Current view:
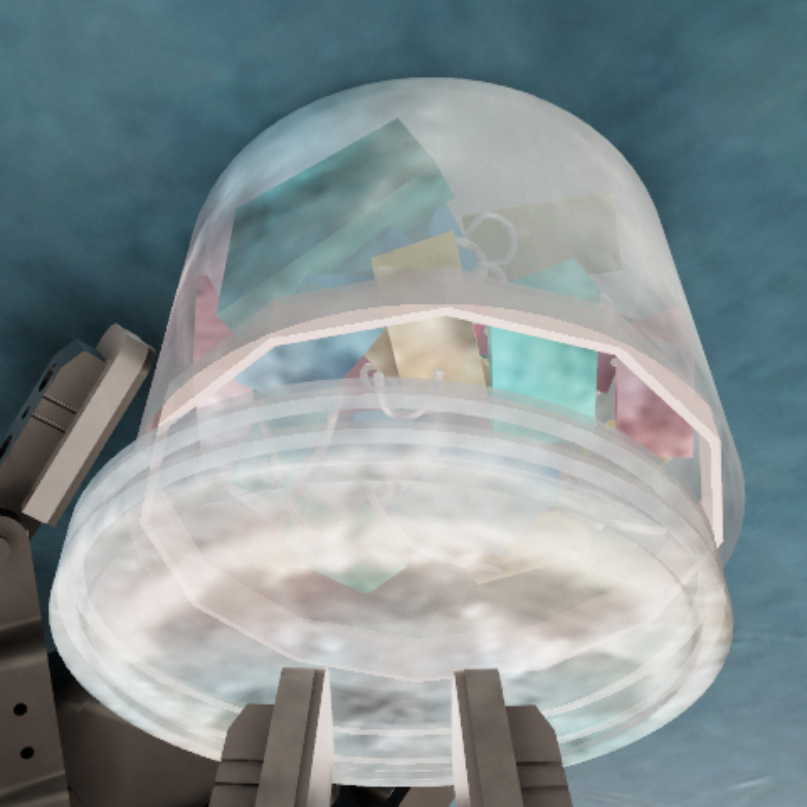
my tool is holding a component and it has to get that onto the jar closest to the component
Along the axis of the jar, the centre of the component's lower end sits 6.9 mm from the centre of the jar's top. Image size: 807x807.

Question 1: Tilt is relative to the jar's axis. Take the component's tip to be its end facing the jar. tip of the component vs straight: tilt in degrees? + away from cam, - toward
-4°
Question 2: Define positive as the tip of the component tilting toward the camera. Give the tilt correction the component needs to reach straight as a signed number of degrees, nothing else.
-4
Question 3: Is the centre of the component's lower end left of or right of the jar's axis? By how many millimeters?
left, 7.4 mm
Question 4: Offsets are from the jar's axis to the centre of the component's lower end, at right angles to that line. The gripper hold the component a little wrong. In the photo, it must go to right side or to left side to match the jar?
Right side
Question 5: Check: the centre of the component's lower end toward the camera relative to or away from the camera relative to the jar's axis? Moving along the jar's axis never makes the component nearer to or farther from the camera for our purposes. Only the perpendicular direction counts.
away
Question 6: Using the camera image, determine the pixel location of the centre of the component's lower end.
(387, 590)
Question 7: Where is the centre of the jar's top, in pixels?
(433, 529)
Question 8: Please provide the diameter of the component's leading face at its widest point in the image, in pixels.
649 px
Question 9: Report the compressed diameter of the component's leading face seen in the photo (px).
346 px
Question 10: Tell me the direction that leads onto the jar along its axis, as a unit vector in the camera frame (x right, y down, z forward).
[0.04, -0.67, 0.74]
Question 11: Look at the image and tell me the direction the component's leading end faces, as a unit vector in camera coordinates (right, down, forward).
[0.03, -0.72, 0.69]
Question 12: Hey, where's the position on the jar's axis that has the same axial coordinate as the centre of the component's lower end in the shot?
(434, 565)
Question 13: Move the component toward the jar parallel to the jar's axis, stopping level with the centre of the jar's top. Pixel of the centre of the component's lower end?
(387, 555)
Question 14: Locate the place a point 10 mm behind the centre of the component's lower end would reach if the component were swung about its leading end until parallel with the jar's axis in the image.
(386, 645)
